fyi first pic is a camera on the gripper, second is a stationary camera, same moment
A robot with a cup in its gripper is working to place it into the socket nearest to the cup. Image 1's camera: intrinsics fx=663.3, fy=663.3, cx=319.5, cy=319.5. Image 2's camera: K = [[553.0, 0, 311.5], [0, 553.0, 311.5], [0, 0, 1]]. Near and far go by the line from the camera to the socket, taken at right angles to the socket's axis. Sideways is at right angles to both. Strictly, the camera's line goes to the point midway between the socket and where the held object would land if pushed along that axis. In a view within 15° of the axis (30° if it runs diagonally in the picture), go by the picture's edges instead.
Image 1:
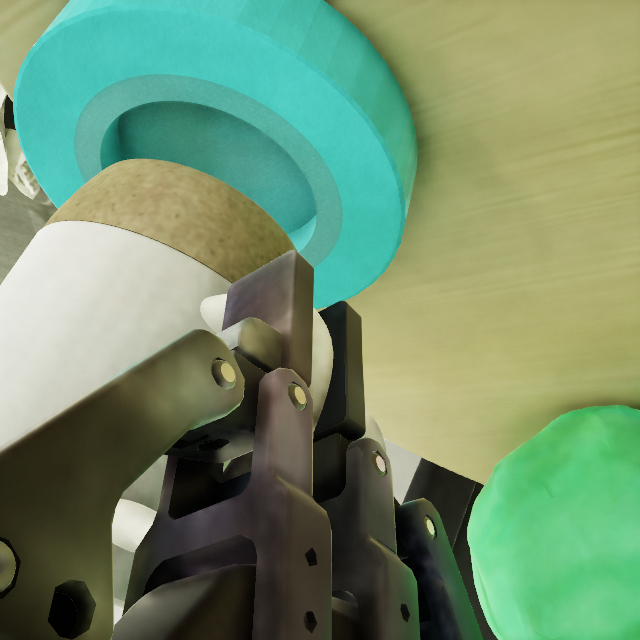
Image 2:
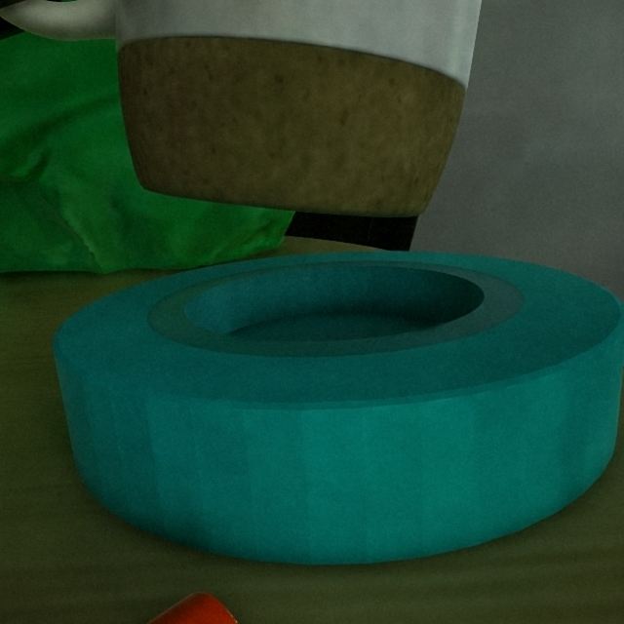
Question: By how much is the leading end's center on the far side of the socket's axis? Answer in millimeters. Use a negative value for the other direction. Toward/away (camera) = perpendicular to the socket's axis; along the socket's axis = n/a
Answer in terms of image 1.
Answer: -12.0

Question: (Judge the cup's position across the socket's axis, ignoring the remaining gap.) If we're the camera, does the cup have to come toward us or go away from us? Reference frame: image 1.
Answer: away from us

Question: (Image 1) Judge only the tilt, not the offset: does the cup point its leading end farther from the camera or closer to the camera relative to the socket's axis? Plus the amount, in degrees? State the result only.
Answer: 8 degrees closer

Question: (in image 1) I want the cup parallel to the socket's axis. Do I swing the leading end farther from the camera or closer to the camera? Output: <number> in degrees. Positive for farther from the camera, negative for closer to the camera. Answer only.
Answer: 8

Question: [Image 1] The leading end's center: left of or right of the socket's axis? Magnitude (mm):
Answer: 3.7 mm right

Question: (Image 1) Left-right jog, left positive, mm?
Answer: 3.7 mm

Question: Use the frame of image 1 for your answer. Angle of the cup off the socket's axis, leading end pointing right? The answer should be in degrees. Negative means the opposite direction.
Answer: 4

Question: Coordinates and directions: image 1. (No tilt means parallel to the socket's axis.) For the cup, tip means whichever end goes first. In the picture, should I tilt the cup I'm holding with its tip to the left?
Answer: Yes

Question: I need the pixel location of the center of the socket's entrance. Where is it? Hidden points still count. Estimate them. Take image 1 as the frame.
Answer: [208, 195]

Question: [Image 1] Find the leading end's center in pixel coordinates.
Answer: [202, 235]

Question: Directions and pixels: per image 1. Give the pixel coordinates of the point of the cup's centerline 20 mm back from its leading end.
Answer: [176, 282]

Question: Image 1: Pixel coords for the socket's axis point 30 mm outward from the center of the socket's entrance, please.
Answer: [181, 254]

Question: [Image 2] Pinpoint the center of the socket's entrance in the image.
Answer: [332, 294]

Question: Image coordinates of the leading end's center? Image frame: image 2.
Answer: [284, 202]

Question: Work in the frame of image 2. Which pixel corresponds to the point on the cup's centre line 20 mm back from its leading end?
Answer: [290, 124]

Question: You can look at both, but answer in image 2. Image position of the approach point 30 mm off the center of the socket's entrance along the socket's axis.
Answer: [326, 188]

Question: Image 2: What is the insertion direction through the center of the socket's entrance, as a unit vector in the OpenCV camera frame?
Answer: [0.06, 0.96, 0.27]

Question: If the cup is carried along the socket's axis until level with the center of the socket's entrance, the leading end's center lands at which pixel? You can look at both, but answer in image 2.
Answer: [291, 300]

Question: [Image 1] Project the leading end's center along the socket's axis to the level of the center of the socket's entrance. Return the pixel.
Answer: [226, 180]

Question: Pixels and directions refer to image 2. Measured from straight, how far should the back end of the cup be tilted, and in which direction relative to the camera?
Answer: 2°, toward the camera
